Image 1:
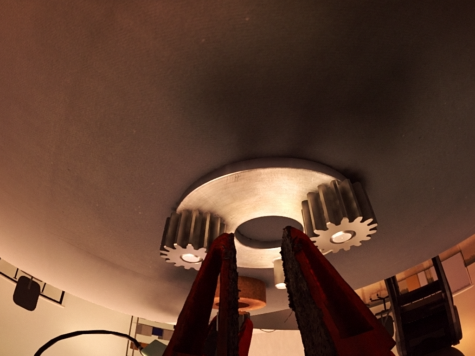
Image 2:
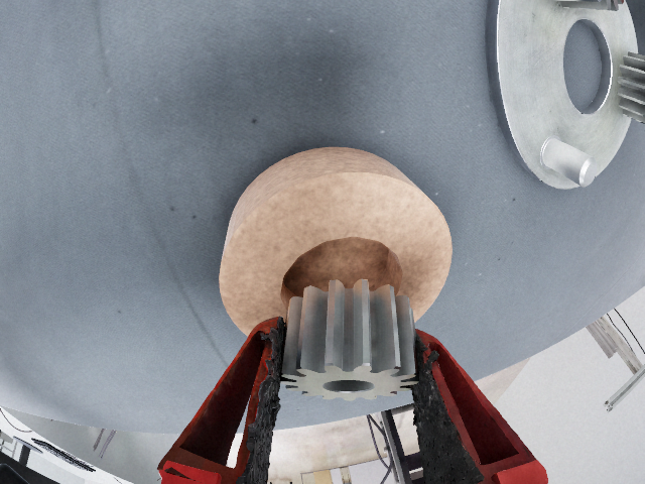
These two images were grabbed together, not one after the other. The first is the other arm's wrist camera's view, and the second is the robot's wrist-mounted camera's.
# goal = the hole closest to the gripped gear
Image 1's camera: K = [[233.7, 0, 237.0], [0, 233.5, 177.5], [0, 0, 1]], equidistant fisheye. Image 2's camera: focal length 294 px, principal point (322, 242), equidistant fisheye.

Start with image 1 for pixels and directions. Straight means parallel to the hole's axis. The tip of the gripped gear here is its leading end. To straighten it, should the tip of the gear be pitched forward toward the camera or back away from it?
The tip should be pitched back away from the camera.
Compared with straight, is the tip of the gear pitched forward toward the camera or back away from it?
The tip is pitched forward toward the camera.
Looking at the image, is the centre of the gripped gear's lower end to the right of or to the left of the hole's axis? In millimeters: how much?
1.8 mm right
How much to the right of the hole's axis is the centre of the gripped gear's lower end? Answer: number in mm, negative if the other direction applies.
1.8
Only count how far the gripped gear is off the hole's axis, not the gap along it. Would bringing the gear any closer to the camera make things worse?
No
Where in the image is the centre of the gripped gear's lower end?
(233, 312)
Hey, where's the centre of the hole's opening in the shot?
(232, 305)
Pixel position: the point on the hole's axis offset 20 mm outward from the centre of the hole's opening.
(231, 319)
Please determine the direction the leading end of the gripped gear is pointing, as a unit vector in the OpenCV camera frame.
[0.02, -0.91, 0.42]
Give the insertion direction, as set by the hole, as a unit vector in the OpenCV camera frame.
[0.02, -0.73, 0.68]
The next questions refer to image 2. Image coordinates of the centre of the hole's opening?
(343, 289)
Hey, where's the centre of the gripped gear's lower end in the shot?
(349, 314)
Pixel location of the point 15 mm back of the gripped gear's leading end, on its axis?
(349, 355)
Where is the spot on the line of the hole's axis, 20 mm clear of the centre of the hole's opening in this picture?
(357, 333)
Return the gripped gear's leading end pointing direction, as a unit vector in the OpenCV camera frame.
[0.06, -0.73, 0.68]
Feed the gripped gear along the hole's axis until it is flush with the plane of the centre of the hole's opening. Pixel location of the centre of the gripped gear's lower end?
(343, 294)
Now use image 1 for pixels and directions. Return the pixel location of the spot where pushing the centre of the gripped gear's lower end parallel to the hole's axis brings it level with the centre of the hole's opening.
(233, 305)
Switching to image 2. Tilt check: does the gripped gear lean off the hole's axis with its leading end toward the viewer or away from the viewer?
toward
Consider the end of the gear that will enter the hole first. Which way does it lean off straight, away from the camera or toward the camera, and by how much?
Toward the camera, 10.1°
